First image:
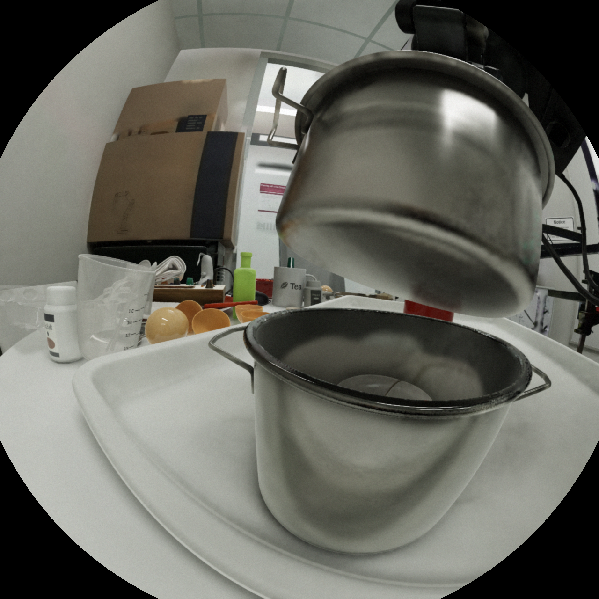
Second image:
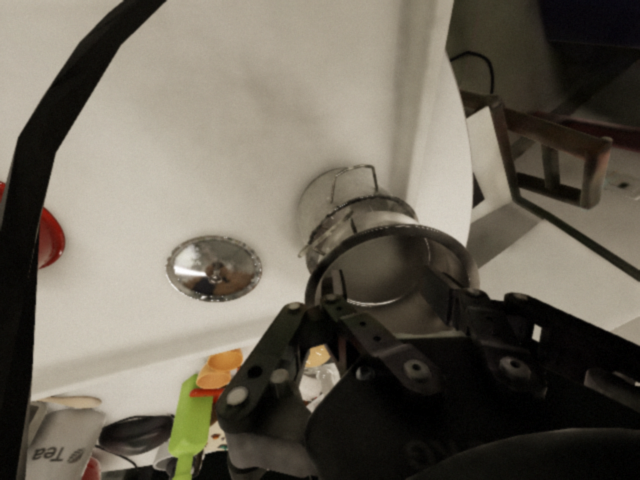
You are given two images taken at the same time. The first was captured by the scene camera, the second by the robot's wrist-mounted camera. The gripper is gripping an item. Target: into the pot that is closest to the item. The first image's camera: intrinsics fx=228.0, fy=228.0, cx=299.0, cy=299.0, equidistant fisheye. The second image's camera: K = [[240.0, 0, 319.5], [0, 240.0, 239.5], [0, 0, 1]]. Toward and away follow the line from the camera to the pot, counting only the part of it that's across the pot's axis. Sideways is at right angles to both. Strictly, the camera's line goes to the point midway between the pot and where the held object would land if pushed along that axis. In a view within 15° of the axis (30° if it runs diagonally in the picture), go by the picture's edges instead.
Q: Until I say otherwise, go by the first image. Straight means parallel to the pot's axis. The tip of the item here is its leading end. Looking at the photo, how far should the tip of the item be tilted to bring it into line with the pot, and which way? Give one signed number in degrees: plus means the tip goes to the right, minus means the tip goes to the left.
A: 11°

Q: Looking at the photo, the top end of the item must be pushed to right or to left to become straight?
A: left

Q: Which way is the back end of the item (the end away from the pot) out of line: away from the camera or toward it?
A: Away from the camera

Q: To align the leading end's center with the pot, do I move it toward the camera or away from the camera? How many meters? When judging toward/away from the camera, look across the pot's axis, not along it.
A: Away, 0.0016 m

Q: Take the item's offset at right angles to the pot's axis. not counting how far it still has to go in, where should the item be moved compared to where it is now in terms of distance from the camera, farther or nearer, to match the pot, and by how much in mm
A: farther, 1.6 mm
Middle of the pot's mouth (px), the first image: [391, 331]
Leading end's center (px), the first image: [398, 281]
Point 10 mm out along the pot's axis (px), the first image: [395, 302]
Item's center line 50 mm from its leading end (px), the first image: [423, 162]
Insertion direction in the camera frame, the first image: [-0.07, 0.99, 0.12]
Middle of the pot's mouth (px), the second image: [364, 249]
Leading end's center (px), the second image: [374, 263]
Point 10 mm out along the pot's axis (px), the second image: [369, 257]
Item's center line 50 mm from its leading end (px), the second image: [392, 310]
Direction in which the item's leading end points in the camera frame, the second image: [0.00, -0.45, 0.89]
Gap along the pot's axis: 0.0170 m
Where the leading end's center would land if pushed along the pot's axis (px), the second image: [366, 249]
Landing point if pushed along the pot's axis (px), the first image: [392, 332]
